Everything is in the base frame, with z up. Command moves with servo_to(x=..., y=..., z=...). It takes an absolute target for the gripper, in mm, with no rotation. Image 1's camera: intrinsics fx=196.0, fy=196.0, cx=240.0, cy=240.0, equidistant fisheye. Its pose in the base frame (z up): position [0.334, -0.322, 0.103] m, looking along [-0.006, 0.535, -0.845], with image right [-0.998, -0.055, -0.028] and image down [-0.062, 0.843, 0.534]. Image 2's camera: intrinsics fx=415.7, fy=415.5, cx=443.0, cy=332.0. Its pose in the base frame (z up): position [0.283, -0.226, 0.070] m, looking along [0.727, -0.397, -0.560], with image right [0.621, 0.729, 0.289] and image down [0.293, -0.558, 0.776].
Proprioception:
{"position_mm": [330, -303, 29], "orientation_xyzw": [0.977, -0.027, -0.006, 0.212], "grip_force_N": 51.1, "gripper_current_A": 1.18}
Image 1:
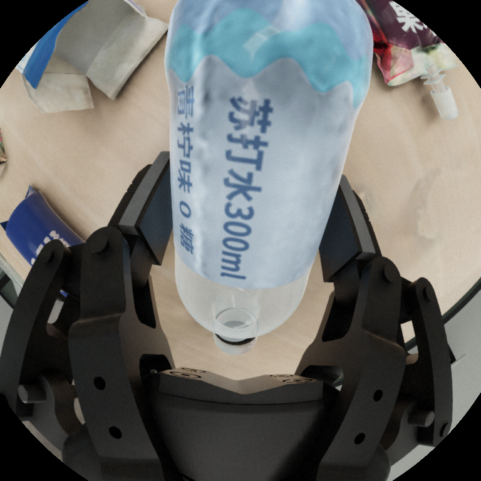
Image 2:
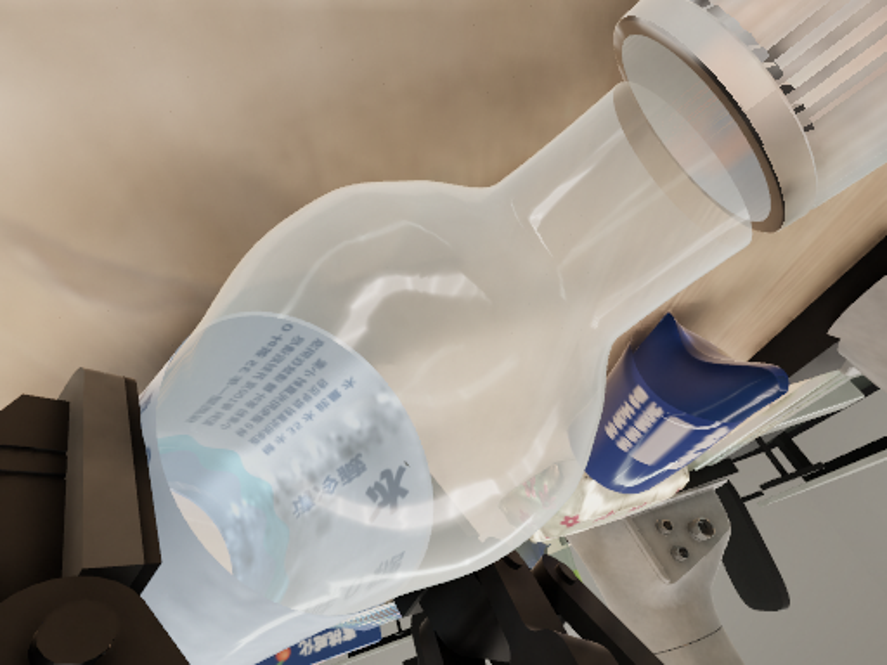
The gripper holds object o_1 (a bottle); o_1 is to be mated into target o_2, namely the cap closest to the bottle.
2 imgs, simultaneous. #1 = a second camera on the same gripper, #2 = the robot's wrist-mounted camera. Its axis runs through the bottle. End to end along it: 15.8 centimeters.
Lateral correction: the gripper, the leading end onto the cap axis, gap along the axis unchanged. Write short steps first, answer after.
Now at [330, -303, 29]
Move by [-2, 0, -2]
x: 330 - 2 = 328
y: -303 + 0 = -303
z: 29 - 2 = 27
Answer: servo_to(x=328, y=-303, z=27)
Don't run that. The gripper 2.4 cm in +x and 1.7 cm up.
servo_to(x=354, y=-303, z=46)
